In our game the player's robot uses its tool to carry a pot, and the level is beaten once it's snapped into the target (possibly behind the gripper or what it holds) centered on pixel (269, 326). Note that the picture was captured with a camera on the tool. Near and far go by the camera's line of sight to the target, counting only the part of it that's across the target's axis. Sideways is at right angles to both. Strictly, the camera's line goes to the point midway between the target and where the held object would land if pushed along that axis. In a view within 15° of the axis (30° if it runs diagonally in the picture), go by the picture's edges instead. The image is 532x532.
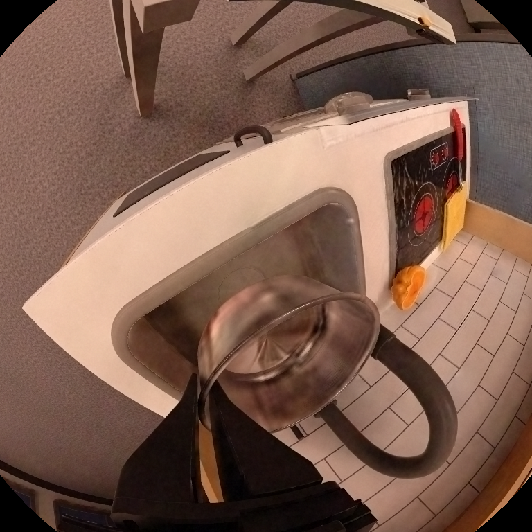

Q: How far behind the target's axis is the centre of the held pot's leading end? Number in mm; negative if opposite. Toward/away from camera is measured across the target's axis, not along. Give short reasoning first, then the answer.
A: Leading end at (266, 334), target at (269, 326)
Gap along the axis ≈ 34.6 mm
Pushed straight in, it lands at (247, 308)
Its miss has a component of 28.1 px toward the viewer
Scale that way ≈ 0.81 px/mm
Offset = 28.1 / 0.81 = 34.7 mm
Final answer: -34.7

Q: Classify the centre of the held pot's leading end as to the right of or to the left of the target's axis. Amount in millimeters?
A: 6.0 mm left
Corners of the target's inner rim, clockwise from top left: (109, 338), (347, 191), (362, 310), (213, 413)
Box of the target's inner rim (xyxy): [109, 191, 362, 413]
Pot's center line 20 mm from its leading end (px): (280, 353)
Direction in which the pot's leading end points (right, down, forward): [-0.44, -0.41, 0.80]
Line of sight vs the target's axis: 49°
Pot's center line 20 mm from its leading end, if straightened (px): (280, 353)
